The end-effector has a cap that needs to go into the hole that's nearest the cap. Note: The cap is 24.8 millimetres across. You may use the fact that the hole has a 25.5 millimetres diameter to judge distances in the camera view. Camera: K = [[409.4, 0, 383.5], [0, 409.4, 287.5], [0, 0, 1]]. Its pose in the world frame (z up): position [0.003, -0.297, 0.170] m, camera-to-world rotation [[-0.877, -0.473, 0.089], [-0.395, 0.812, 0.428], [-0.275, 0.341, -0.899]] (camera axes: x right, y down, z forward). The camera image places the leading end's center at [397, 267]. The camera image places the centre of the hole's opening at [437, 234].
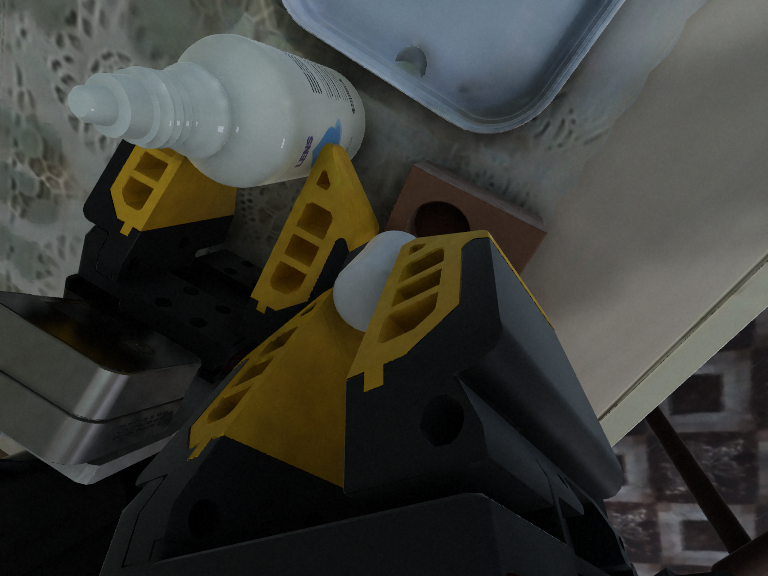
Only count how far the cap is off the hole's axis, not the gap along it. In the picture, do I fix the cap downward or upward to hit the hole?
Fix it upward in the picture.

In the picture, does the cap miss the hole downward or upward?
It misses downward in the picture.

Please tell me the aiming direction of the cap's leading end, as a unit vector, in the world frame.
[-0.03, -0.01, -1.00]

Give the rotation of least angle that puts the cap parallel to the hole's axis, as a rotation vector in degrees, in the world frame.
[1, -1, 0]

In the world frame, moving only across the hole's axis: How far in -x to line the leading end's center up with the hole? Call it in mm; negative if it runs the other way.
+5.6

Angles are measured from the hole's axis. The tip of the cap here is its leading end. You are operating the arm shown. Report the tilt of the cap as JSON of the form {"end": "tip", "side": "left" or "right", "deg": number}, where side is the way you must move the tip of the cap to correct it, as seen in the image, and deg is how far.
{"end": "tip", "side": "left", "deg": 2}

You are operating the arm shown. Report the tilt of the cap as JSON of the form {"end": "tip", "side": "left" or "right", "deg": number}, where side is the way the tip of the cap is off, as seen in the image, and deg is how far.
{"end": "tip", "side": "right", "deg": 2}

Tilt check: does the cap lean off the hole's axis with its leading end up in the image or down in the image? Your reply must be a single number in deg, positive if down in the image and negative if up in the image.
0

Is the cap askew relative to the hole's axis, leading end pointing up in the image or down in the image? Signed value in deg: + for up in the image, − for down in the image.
0
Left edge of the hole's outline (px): [405, 232]
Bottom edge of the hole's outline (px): [435, 265]
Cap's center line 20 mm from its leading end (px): [378, 287]
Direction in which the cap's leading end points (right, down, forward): [0.30, -0.34, 0.89]
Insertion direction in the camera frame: [0.27, -0.34, 0.90]
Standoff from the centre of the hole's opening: 30.6 mm
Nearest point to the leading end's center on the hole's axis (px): [422, 255]
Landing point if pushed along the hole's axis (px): [415, 244]
